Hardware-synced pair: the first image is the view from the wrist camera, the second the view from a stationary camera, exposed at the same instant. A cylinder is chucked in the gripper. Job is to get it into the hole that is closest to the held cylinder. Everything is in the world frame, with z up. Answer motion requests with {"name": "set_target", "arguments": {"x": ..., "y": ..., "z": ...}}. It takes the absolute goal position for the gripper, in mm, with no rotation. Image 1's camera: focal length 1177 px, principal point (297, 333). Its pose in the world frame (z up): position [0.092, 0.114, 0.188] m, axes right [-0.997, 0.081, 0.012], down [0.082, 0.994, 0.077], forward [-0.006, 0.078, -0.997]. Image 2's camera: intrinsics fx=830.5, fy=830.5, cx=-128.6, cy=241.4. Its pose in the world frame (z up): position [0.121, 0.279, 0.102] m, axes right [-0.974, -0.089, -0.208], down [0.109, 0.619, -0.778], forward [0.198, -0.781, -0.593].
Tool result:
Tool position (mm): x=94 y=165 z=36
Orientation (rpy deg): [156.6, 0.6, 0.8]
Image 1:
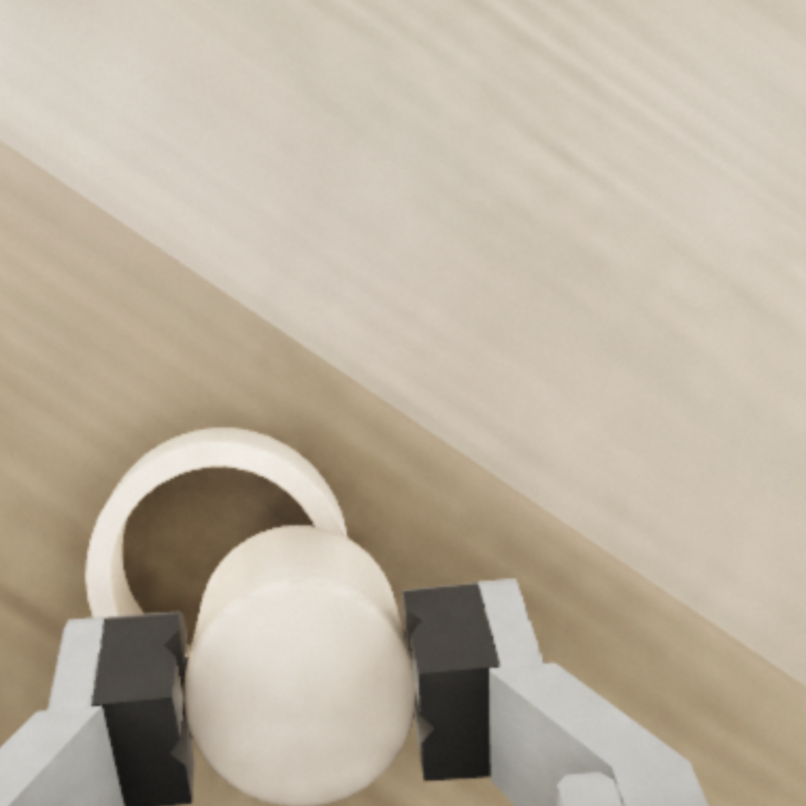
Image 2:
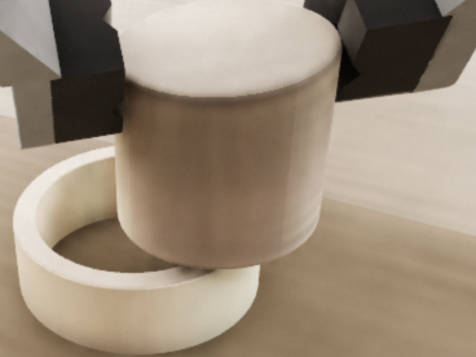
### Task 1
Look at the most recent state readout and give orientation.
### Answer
[156.6, 0.6, 0.8]
